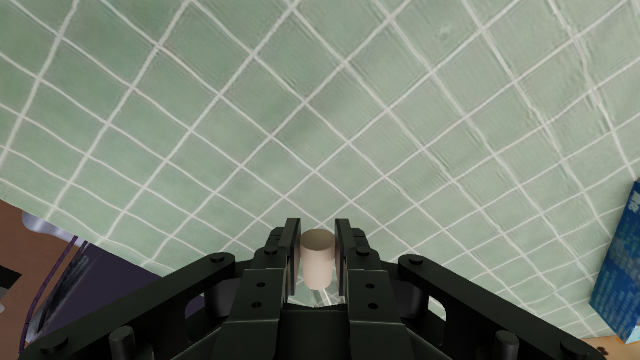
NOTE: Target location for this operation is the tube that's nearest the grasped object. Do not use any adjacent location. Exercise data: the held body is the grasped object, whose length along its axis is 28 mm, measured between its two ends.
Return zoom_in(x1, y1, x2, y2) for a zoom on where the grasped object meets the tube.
zoom_in(260, 220, 380, 340)
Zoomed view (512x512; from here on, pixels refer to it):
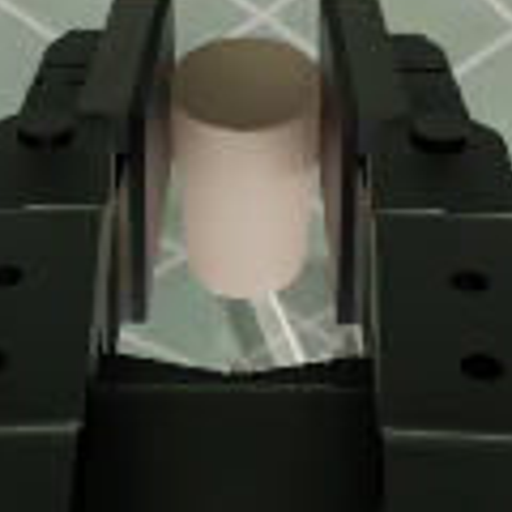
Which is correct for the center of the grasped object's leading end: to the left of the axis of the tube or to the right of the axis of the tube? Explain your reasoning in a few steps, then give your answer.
Leading end at (245, 256), tube at (282, 307)
Gap along the axis ≈ 13.2 mm
Pushed straight in, it lands at (267, 313)
Its miss has a component of 16.5 px to the left
Scale that way ≈ 7.47 px/mm
Offset = 16.5 / 7.47 = 2.2 mm
Final answer: left
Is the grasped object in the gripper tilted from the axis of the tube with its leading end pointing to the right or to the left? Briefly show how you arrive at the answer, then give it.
Leading end at (245, 256)
20 mm back along its center line: (245, 131)
If it were straight, that would be at (207, 158)
The difference has a component of 45.5 px to the right
At about 8.31 px/mm, that's 45.5 / 8.31 = 5.5 mm
Its rear end leans asin(5.5 / 20) = 16° that way, so its leading end points to the left
Final answer: left
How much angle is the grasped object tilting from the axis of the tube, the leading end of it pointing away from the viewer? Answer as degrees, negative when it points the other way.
-7
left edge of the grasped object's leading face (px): (186, 267)
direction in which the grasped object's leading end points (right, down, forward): [-0.01, 0.90, 0.43]
